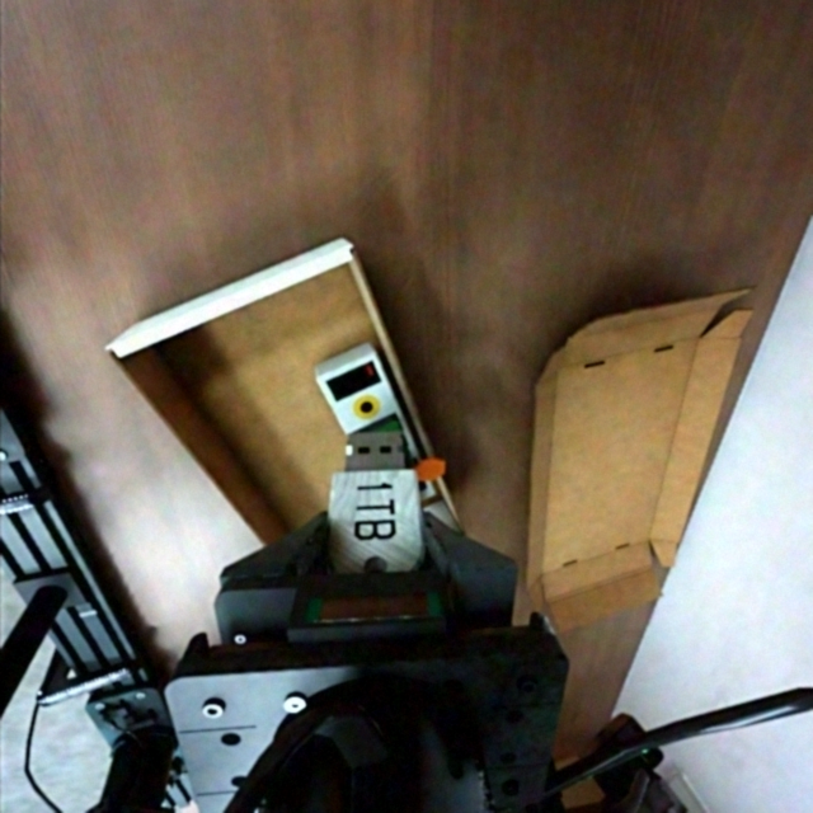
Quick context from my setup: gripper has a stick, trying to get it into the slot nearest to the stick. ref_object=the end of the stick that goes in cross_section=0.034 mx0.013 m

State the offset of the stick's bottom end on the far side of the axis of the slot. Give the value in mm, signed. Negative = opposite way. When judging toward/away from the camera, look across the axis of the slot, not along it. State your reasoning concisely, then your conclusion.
Leading end at (374, 438), slot at (354, 381)
Gap along the axis ≈ 93.5 mm
Pushed straight in, it lands at (353, 381)
Its miss has a component of 0.1 px further from the camera
Scale that way ≈ 1.09 px/mm
Offset = 0.1 / 1.09 = 0.1 mm
Final answer: 0.1
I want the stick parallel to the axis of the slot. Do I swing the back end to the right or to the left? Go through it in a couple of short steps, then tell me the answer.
Leading end at (374, 438)
50 mm back along its center line: (375, 498)
If it were straight, that would be at (392, 486)
The difference has a component of 20.6 px to the left
At about 1.87 px/mm, that's 20.6 / 1.87 = 11.0 mm
Its back end leans asin(11.0 / 50) = 13° that way, so its leading end points to the right
Final answer: right
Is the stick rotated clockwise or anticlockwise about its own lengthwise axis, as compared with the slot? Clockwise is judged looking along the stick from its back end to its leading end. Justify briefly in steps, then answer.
Across its leading end, its midline runs from (348, 439) to (401, 437)
Matched to the slot, that would run from (350, 445) to (399, 430)
So it's rolled about 20° clockwise
Final answer: clockwise
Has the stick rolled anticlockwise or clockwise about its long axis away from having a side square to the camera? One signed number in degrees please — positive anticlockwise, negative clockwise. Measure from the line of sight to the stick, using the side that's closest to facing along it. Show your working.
Across its leading end, its midline runs from (348, 439) to (401, 437)
Square to the camera, that would run from (348, 438) to (400, 438)
So it's rolled about 1° anticlockwise
Final answer: 1
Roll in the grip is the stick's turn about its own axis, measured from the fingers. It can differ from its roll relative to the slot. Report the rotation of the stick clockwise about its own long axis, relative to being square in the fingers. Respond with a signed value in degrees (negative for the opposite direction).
0
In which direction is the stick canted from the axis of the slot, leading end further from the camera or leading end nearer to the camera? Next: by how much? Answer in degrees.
nearer, 6°
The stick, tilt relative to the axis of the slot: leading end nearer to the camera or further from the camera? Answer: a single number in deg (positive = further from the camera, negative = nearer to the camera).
-6
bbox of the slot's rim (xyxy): [328, 362, 379, 399]
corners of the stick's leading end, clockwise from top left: (347, 431), (401, 430), (400, 444), (349, 446)
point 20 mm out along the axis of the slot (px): (357, 391)
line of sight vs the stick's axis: 41°
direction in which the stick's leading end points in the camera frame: [-0.07, -0.59, 0.80]
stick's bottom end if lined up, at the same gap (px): (375, 438)
